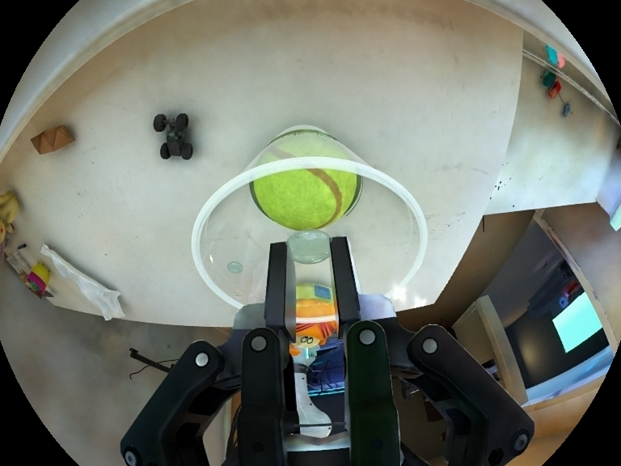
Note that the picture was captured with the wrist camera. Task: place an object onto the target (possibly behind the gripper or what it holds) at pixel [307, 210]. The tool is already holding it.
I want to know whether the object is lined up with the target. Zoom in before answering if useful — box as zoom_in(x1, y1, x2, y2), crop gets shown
zoom_in(250, 170, 370, 290)
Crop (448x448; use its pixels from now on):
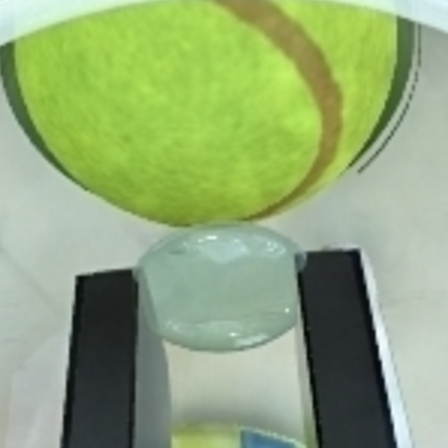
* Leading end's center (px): (221, 268)
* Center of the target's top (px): (214, 153)
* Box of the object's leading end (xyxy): [134, 211, 309, 316]
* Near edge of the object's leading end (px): (217, 211)
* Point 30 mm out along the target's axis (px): (226, 316)
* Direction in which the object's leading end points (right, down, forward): [-0.05, -0.78, 0.62]
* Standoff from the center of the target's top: 26.1 mm
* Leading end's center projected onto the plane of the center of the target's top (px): (211, 132)
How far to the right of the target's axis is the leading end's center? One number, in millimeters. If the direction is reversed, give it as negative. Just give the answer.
-0.2
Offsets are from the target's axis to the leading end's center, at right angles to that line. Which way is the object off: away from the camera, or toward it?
toward
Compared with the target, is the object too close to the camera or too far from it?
Too close
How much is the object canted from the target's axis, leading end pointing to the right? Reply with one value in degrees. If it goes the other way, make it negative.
1
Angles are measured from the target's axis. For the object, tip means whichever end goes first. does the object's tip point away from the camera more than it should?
no
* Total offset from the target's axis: 3.7 mm
